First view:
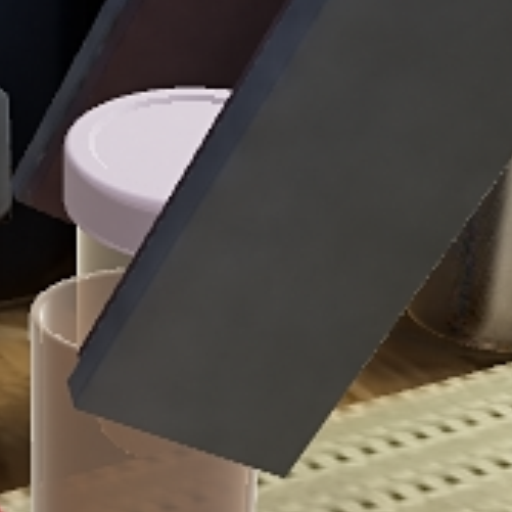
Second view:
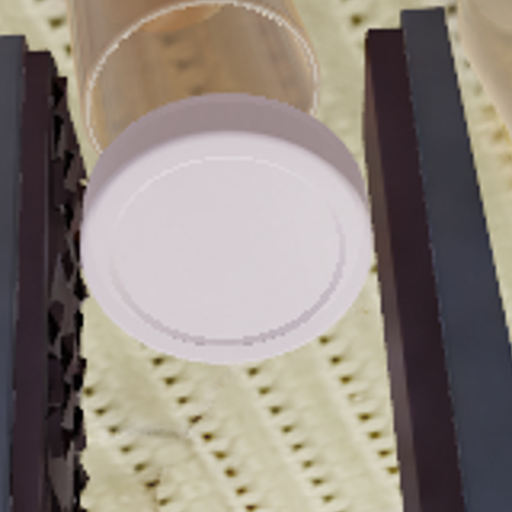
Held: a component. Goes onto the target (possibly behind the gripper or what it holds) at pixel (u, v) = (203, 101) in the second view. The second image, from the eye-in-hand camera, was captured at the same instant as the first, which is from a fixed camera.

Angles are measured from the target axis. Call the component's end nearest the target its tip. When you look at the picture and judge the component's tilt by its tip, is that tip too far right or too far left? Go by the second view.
The tip is too far right.

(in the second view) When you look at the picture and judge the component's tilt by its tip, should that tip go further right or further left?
The tip should go further left.

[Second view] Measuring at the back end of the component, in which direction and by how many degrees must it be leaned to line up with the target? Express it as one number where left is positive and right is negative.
-9°

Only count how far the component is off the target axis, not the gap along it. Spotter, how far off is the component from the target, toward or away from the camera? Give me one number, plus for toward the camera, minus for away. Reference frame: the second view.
-4.1 mm

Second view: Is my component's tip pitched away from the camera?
Yes.
